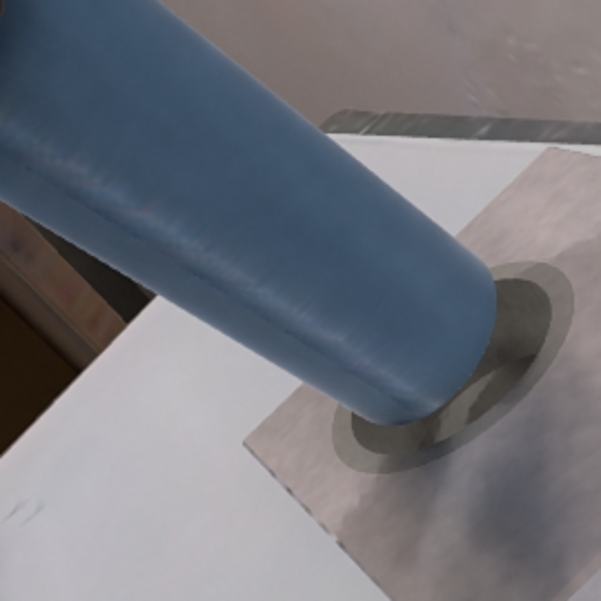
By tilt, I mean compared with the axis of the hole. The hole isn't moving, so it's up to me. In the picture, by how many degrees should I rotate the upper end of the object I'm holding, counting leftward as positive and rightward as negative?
-12°
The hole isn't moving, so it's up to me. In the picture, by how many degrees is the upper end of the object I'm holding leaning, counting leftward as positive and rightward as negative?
12°
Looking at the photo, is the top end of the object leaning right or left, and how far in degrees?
Left, 12°
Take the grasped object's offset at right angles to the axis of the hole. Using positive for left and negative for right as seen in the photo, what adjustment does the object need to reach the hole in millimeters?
-0.6 mm
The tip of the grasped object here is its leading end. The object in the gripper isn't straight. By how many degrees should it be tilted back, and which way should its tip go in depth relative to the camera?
14°, tip toward the camera
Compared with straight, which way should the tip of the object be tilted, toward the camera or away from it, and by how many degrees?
Toward the camera, 14°
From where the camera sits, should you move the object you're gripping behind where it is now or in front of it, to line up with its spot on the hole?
Behind
